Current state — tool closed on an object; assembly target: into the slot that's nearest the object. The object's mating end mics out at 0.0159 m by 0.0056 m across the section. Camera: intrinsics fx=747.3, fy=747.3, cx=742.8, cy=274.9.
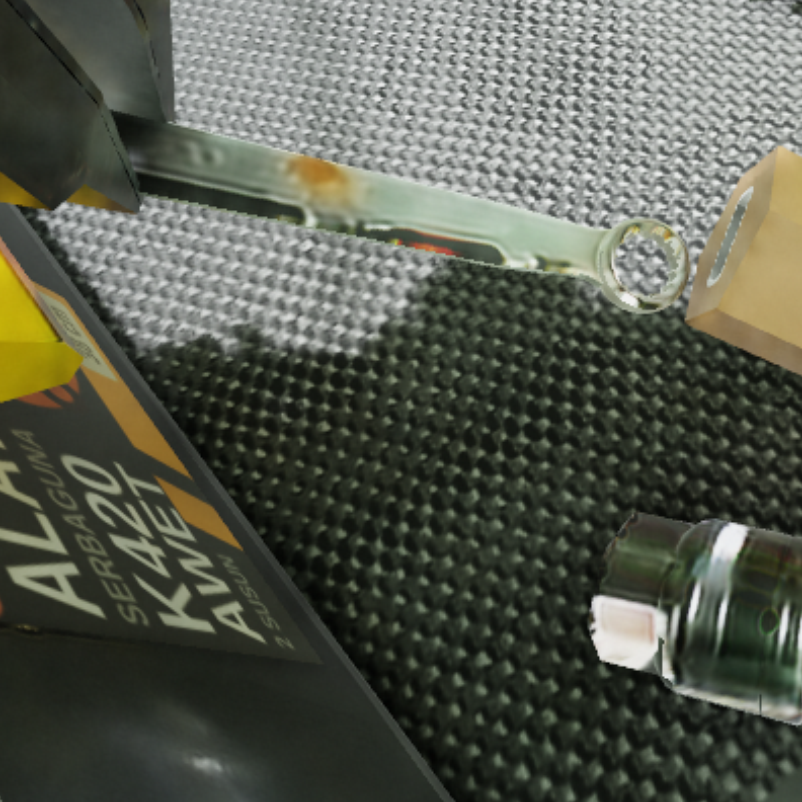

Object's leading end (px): [686, 276]
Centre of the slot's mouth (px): [730, 236]
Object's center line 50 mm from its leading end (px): [367, 196]
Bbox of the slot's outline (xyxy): [708, 191, 751, 281]
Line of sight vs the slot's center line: 77°
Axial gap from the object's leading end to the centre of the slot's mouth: 2.8 mm
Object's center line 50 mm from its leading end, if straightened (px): [395, 141]
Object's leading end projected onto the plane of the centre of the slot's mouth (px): [701, 283]
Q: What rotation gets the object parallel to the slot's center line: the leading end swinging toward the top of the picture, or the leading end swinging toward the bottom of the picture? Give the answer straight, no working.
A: Down
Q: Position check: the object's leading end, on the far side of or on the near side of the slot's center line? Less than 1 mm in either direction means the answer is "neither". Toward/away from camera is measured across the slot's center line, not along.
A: Far side
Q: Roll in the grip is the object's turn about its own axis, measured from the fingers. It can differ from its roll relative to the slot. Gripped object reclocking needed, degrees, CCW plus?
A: +5°
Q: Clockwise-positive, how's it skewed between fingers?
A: +5°
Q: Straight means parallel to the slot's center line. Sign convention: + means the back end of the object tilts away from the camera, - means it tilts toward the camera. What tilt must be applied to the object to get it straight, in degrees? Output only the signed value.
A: +10
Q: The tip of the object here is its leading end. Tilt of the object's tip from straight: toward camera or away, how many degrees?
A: Away, 10°
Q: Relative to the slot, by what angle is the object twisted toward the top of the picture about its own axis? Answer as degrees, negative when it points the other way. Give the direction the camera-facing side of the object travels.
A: 1
